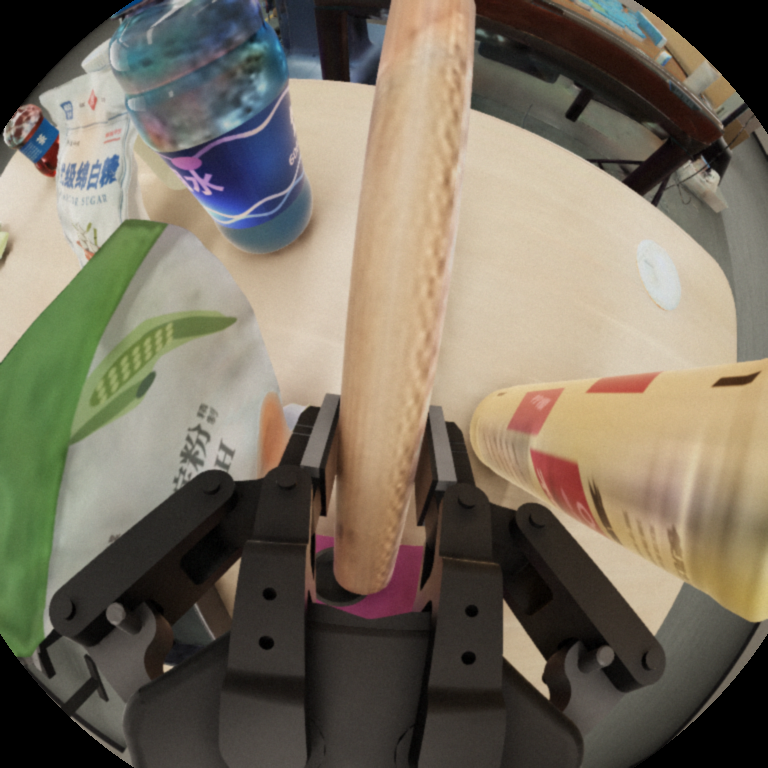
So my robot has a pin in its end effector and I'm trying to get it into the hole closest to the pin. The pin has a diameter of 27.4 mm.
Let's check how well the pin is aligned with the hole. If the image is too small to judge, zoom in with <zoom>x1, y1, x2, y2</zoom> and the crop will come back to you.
<zoom>220, 380, 490, 650</zoom>
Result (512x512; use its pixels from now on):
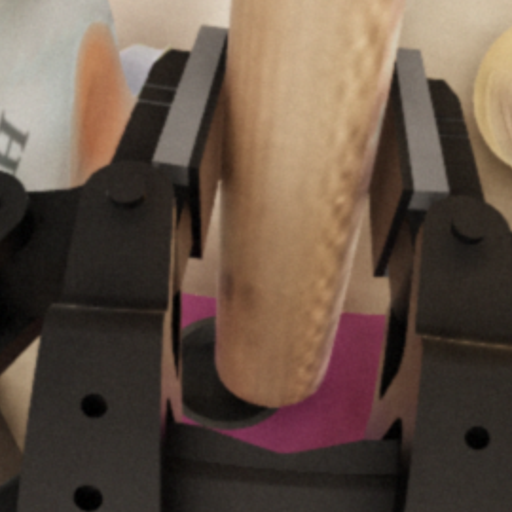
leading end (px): (270, 363)
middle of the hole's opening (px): (226, 370)
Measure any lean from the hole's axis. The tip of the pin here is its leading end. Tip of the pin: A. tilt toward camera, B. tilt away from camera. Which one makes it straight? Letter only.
B
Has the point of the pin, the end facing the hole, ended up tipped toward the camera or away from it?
Toward the camera
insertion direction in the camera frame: [-0.12, 0.85, 0.52]
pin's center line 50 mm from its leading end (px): (289, 221)
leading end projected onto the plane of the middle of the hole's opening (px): (269, 371)
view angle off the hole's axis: 24°
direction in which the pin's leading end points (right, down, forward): [-0.11, 0.93, 0.36]
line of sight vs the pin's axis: 35°
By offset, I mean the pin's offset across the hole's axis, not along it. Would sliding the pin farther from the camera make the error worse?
Yes
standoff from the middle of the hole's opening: 5.0 mm
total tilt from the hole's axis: 10°
